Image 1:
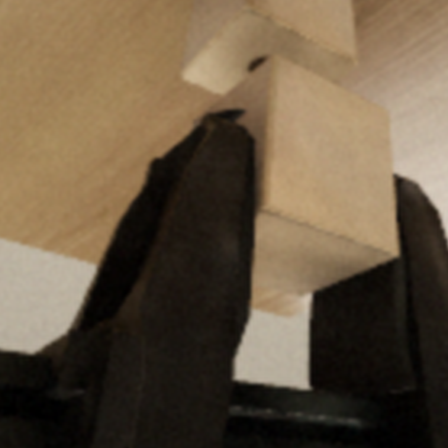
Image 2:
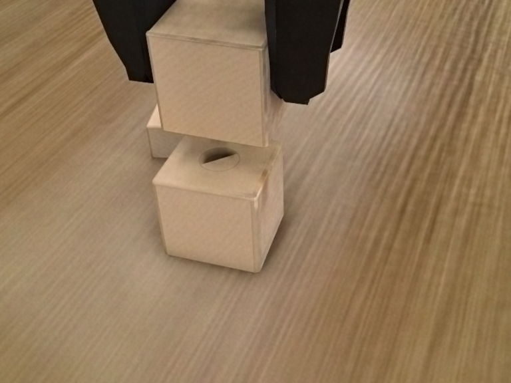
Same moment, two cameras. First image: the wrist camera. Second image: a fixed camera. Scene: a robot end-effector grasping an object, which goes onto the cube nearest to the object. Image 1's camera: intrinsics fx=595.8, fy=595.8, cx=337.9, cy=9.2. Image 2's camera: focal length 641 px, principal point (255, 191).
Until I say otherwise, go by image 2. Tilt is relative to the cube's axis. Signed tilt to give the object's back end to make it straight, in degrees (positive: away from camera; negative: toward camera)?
+3°
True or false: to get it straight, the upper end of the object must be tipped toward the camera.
False
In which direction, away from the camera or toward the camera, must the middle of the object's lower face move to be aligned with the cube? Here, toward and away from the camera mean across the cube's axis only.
Toward
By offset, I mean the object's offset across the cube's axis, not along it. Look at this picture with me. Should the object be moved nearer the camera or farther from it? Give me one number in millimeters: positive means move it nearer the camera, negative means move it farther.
+4.0 mm
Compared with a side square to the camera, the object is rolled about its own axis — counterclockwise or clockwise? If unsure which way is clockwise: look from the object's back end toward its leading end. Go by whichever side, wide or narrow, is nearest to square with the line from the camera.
Clockwise
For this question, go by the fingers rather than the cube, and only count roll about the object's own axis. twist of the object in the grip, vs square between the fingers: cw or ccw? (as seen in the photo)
cw
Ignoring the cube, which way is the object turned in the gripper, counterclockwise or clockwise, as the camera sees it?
It's turned clockwise in the gripper.
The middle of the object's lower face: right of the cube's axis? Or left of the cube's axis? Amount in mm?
Right, 4.6 mm
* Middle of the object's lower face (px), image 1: (291, 115)
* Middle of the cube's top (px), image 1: (269, 72)
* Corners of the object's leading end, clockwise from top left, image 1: (190, 120), (274, 51), (394, 110), (304, 164)
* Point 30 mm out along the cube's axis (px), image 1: (262, 192)
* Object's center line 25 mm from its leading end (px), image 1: (287, 232)
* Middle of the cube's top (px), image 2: (219, 159)
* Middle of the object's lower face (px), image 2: (231, 109)
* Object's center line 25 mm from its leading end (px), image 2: (224, 29)
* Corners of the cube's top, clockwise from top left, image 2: (188, 125), (285, 139), (255, 198), (149, 180)
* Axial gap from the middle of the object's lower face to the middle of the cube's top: 13.9 mm
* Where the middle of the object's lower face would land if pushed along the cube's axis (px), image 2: (234, 150)
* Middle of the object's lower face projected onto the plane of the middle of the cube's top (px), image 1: (292, 64)
